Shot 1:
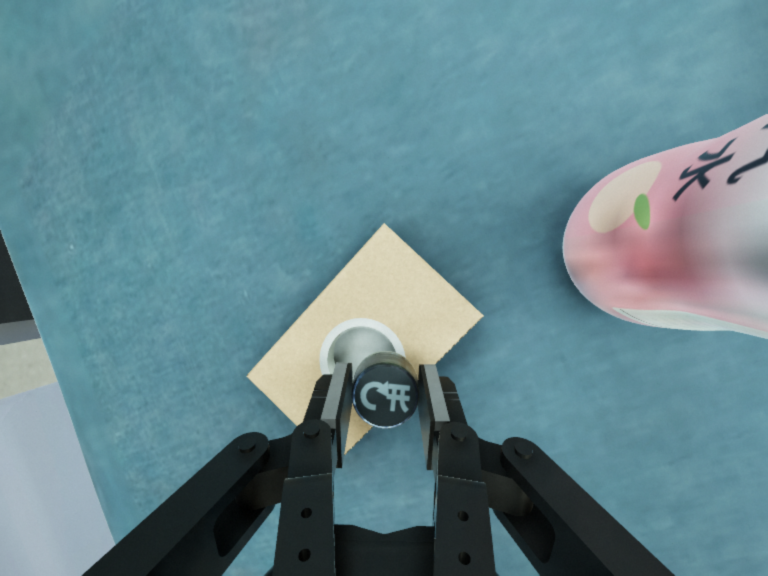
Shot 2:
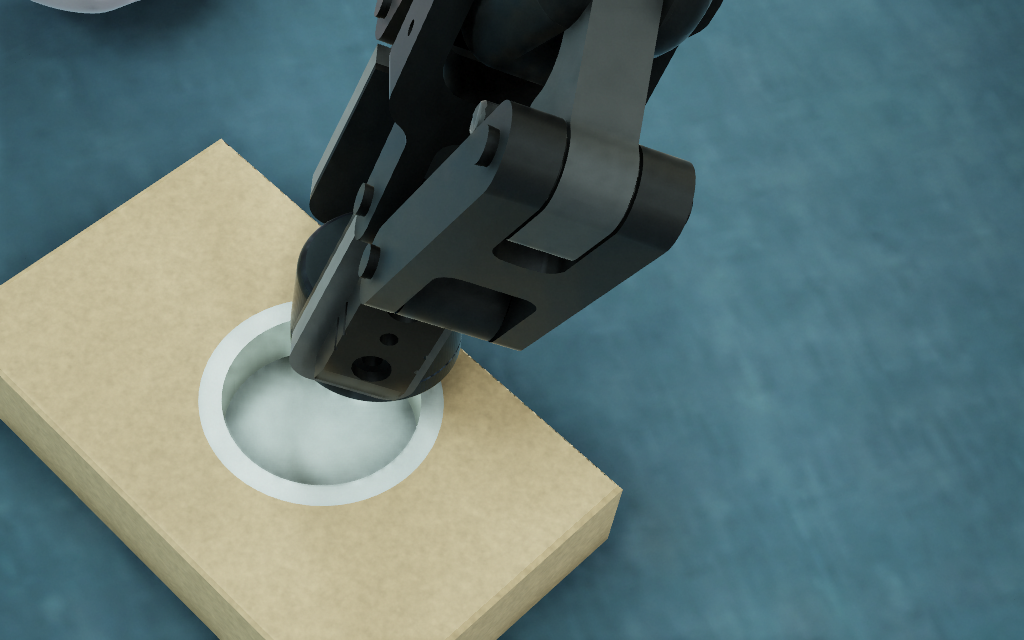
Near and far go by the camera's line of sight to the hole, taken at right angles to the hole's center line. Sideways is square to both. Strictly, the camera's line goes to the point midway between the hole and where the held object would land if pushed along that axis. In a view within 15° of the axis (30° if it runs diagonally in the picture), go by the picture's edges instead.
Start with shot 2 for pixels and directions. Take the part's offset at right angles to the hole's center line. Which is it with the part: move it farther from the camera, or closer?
Move it closer to the camera, 12.0 mm.

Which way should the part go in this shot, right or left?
It should go left.

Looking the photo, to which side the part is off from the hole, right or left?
Right

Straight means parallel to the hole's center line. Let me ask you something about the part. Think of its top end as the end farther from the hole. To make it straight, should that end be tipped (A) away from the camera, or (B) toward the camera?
B
